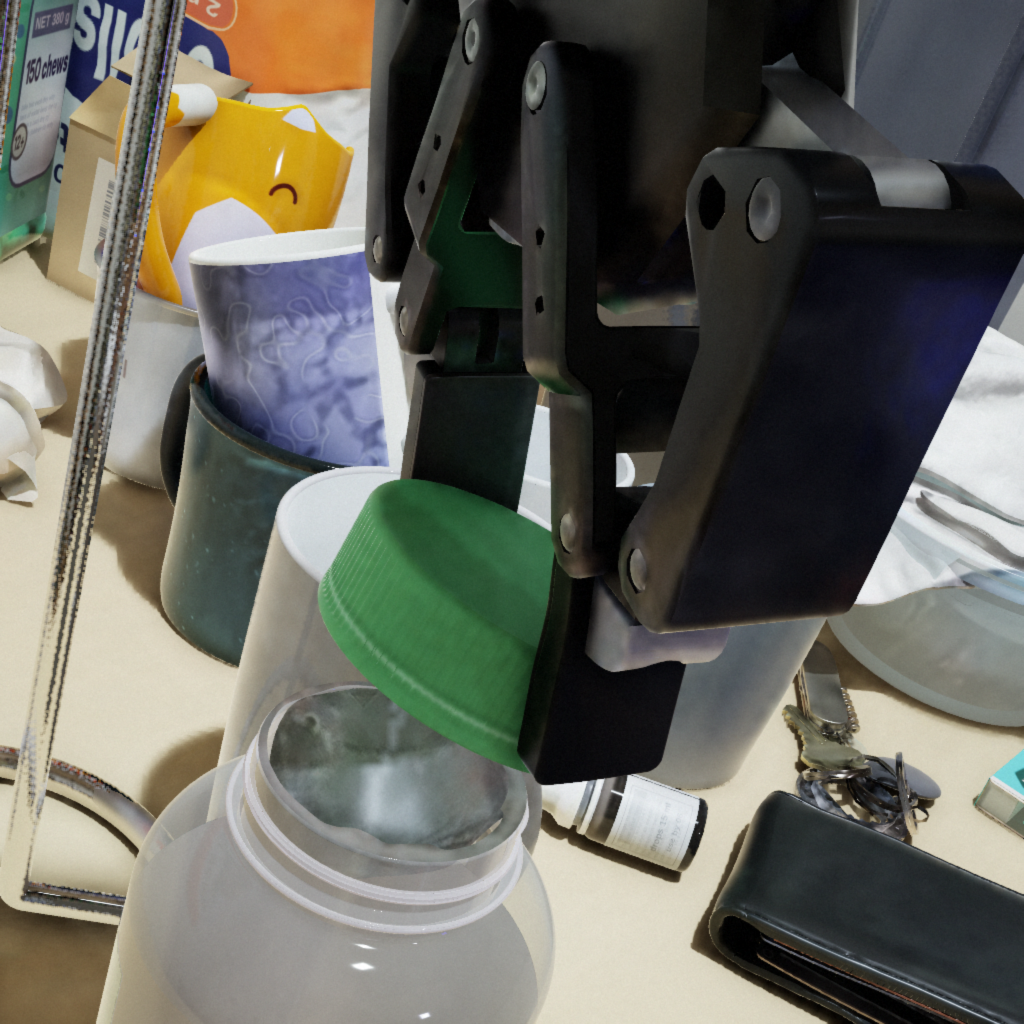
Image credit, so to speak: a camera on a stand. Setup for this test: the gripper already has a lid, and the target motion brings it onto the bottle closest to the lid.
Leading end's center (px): x=473, y=666
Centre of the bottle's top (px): x=395, y=764
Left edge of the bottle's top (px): x=261, y=720
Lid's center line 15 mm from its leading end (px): x=517, y=594
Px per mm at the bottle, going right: 5.7
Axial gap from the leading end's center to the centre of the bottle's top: 23.3 mm
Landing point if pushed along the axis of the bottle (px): x=437, y=773
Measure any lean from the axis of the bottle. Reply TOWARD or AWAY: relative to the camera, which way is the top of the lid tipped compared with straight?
AWAY
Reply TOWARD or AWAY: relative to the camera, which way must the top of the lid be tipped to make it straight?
TOWARD
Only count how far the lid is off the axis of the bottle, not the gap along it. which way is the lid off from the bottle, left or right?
right
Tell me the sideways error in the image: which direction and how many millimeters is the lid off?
Right, 7.5 mm
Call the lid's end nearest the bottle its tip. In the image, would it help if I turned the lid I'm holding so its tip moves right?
Yes
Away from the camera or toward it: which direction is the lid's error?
Away from the camera.
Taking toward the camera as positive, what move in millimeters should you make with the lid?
1.5 mm
